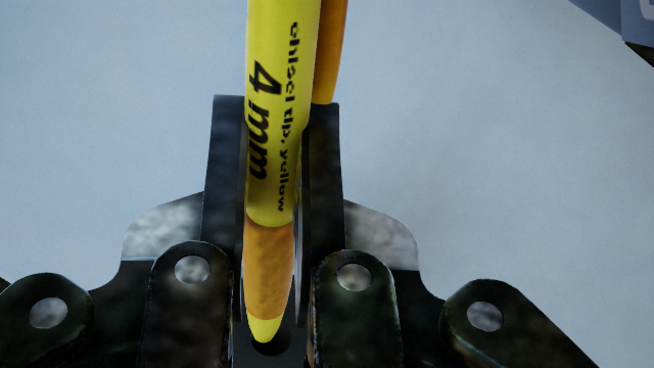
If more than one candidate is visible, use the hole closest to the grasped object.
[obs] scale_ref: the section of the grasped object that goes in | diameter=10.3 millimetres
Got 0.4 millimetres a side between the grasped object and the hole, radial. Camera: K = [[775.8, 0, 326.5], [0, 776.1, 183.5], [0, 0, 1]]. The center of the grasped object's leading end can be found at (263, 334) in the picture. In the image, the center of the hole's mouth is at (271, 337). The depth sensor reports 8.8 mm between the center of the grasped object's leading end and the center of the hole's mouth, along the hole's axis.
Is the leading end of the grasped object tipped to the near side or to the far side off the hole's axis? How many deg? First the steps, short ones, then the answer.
If it were straight, the grasped object would be seen about 30° from end-on
It's seen about 31° from end-on
Its tail end leans 31 - 30 = 1° to the far side, so its leading end points to the near side
Final answer: 1° to the near side

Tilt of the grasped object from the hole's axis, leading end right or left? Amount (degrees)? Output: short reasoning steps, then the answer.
Leading end at (263, 334)
50 mm back along its center line: (271, 207)
If it were straight, that would be at (270, 209)
The difference has a component of 0.8 px right
At about 4.88 px/mm, that's 0.8 / 4.88 = 0.2 mm
Its tail end leans asin(0.2 / 50) = 0° that way
Final answer: 0°

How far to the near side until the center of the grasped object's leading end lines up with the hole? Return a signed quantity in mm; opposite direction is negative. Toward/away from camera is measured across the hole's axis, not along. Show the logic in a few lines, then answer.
Leading end at (263, 334), hole at (271, 337)
Gap along the axis ≈ 8.8 mm
Pushed straight in, it lands at (262, 352)
Its miss has a component of 15.2 px to the near side
Scale that way ≈ 3.37 px/mm
Offset = 15.2 / 3.37 = 4.5 mm
Final answer: -4.5

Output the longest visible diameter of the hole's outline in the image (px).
42

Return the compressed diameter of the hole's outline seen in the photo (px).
37

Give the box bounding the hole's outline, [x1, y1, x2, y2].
[250, 319, 292, 356]

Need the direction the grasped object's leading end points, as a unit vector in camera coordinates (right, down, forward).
[-0.09, 0.67, 0.74]

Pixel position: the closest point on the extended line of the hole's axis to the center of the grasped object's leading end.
(272, 319)
